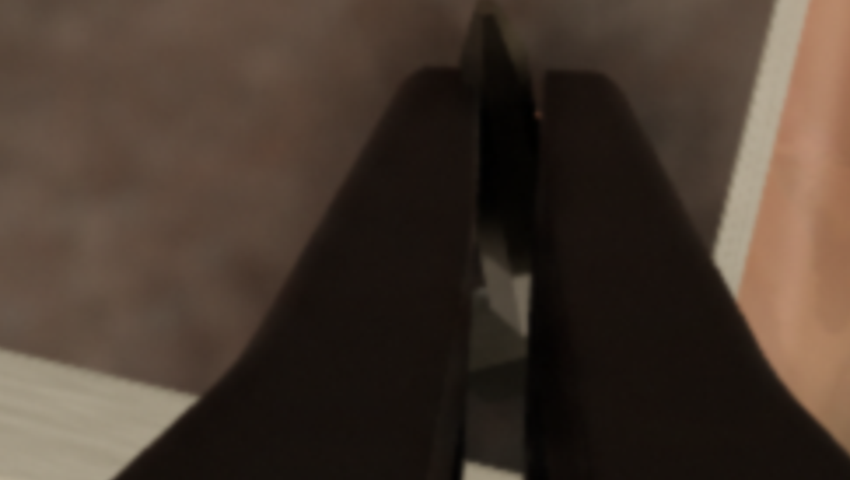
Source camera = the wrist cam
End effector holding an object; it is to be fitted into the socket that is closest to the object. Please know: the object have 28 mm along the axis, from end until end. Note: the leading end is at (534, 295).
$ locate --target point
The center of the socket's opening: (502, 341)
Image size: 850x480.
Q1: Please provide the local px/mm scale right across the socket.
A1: 20.2
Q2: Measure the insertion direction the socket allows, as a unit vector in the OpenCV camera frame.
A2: [0.05, 0.26, 0.96]
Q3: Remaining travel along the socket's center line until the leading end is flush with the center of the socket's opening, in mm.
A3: Unclear from nearly end-on: about 0 to 8 mm. A side view would settle it.
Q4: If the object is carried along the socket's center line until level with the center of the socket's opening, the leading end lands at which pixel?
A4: (535, 303)
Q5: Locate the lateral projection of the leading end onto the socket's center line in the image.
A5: (501, 334)
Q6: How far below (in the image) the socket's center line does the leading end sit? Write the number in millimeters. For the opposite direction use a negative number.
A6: -1.9
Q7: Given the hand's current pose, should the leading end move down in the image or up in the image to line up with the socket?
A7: down
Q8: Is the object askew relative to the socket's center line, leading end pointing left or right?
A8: right
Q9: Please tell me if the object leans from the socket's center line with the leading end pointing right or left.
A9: right
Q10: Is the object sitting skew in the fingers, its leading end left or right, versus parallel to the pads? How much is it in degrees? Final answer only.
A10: 7° right
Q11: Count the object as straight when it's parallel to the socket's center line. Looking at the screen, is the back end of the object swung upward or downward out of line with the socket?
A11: upward
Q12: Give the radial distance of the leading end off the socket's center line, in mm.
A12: 2.5
